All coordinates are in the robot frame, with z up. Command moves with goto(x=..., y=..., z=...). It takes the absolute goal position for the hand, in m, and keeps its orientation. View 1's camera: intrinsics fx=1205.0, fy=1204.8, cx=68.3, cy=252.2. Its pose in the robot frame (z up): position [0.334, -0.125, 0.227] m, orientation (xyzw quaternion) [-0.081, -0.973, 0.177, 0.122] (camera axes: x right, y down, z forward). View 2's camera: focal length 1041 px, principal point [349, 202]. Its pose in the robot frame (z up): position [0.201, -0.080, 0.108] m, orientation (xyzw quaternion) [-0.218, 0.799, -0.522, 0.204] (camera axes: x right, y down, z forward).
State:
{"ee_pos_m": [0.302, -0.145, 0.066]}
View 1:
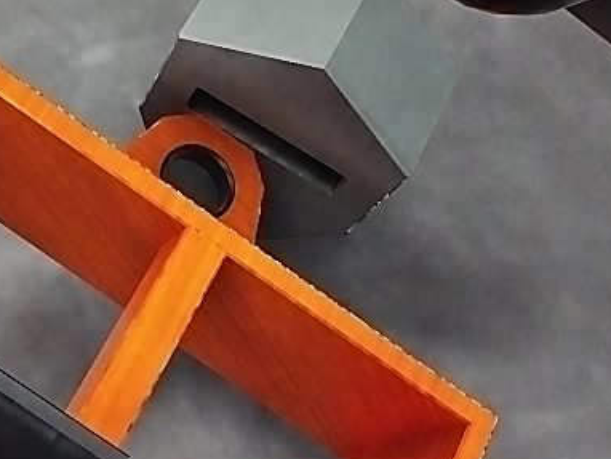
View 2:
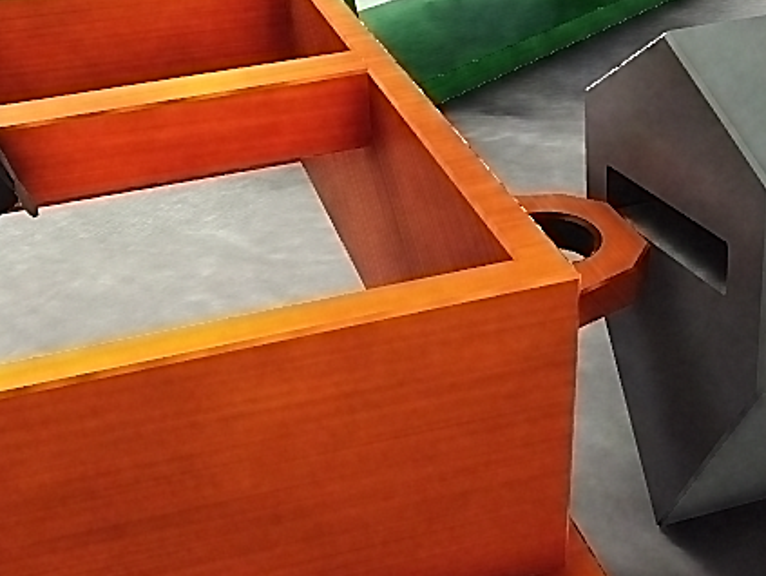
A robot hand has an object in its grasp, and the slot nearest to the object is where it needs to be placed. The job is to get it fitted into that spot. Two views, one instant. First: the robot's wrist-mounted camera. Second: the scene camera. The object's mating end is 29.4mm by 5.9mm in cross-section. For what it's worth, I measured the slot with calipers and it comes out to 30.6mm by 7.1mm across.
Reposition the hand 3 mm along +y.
goto(x=0.302, y=-0.142, z=0.066)
